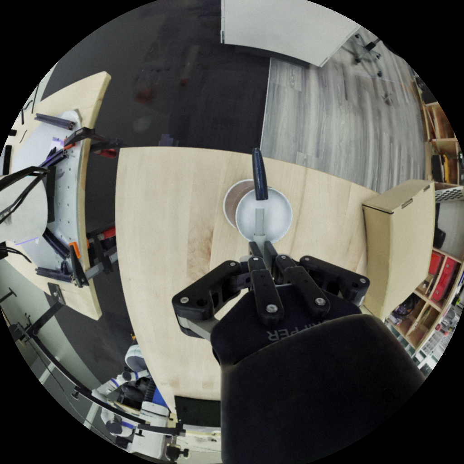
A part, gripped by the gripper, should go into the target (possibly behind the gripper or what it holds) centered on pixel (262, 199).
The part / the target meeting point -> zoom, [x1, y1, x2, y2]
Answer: [210, 180, 310, 280]
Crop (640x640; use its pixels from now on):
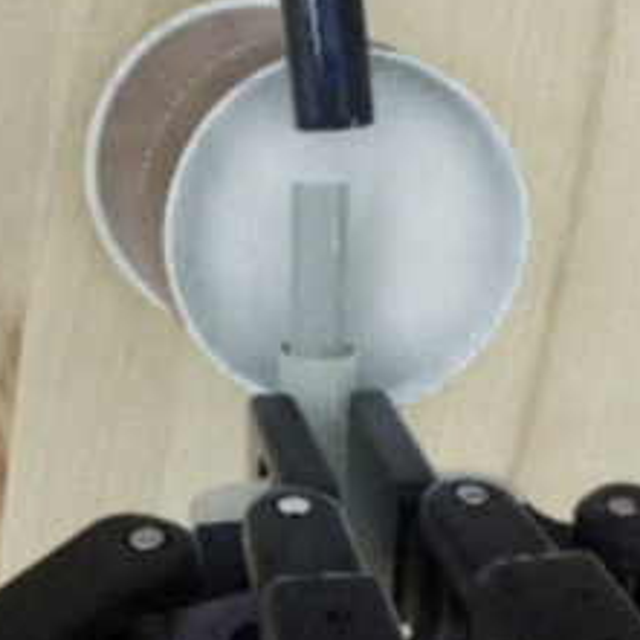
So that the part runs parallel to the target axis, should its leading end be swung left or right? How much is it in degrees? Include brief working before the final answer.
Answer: Leading end at (320, 179)
30 mm back along its center line: (317, 368)
If it were straight, that would be at (337, 368)
The difference has a component of 20.0 px left
At about 6.3 px/mm, that's 20.0 / 6.3 = 3.2 mm
Its back end leans asin(3.2 / 30) = 6° that way, so its leading end points right
Final answer: left, 6°
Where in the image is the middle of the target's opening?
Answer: (335, 127)
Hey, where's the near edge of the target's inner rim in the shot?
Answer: (335, 130)
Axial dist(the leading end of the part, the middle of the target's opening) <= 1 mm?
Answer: no
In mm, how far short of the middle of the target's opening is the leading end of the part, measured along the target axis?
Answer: 7.7 mm
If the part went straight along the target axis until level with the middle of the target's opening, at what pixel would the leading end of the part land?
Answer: (315, 129)
